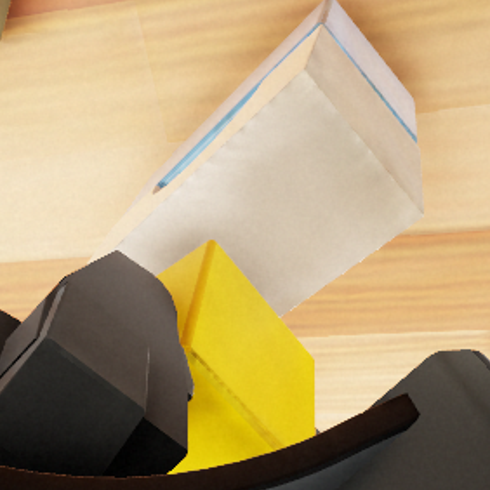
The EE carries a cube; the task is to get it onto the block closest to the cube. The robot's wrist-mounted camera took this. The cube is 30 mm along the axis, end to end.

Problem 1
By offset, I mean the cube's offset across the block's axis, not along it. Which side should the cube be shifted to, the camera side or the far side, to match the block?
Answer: The camera side, 9 mm.

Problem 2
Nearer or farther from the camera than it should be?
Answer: farther

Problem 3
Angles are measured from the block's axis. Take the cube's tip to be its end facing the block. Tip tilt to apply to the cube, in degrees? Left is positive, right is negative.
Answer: -4°

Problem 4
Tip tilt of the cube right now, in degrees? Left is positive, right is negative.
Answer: +4°

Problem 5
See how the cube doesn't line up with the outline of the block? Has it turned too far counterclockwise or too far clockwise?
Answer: clockwise

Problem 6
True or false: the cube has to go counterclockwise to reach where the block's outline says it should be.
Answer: True.

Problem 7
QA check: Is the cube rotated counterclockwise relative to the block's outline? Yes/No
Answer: No

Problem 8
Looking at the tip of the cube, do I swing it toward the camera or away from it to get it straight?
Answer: Toward

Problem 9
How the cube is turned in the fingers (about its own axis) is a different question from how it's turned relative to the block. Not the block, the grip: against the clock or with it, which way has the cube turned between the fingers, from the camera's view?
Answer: with

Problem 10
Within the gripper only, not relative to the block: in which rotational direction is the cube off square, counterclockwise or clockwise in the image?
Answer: Clockwise

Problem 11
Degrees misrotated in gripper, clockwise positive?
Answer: +8°
